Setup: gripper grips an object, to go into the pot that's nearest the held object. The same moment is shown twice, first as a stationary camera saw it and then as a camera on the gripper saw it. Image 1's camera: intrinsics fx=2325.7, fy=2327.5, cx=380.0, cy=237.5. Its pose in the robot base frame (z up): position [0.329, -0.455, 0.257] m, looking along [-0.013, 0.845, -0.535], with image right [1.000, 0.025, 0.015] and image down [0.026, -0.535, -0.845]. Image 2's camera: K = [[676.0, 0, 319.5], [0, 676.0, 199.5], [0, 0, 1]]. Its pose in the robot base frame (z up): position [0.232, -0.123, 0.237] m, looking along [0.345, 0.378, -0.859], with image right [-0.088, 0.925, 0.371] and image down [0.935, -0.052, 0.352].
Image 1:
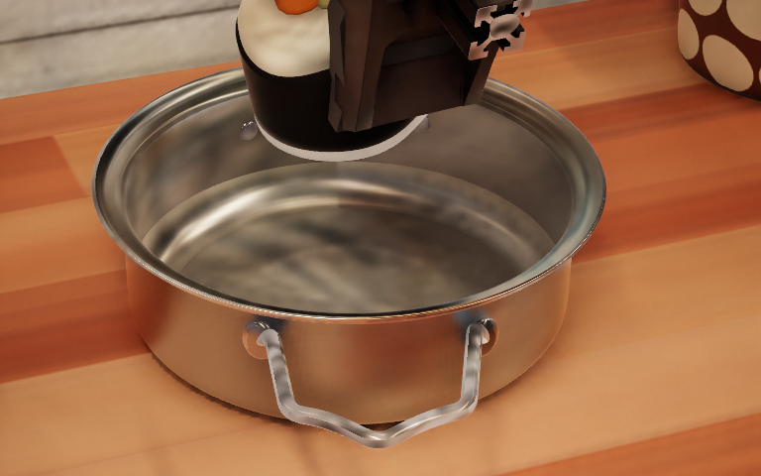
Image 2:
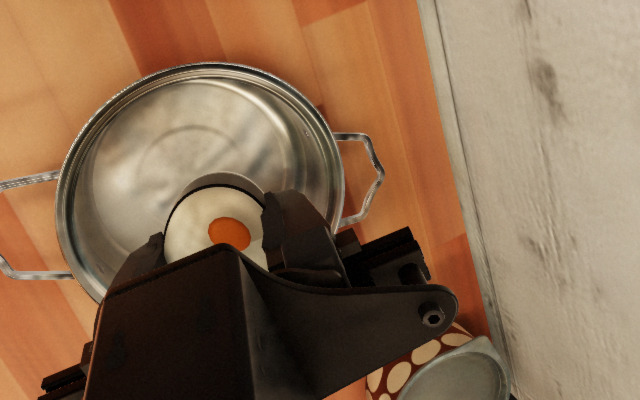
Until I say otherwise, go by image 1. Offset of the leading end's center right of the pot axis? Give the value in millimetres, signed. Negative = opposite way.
0.6
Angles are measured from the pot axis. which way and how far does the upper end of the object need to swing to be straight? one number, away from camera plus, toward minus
+17°
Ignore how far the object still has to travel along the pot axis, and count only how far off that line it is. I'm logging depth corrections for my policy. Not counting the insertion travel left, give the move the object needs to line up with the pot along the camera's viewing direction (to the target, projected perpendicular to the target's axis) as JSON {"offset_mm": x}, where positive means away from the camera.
{"offset_mm": -1.5}
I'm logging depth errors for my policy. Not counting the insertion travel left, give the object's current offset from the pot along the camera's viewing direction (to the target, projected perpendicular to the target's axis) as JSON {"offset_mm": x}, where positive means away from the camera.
{"offset_mm": 1.5}
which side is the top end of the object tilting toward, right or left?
left
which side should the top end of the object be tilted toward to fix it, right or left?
right
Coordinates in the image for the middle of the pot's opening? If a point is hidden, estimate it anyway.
(349, 174)
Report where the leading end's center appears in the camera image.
(353, 95)
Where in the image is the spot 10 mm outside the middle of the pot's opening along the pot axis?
(349, 129)
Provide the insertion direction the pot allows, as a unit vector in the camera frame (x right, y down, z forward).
[-0.02, 0.84, 0.54]
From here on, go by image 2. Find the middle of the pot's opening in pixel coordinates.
(211, 208)
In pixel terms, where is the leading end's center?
(227, 228)
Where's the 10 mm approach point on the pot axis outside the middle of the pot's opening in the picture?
(218, 219)
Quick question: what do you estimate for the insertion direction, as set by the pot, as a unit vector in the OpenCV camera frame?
[-0.37, -0.35, 0.86]
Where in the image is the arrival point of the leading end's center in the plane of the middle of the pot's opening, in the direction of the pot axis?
(215, 209)
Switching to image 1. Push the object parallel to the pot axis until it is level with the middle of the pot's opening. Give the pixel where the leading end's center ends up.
(352, 170)
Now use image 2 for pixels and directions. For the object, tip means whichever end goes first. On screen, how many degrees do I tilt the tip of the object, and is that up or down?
9°, up
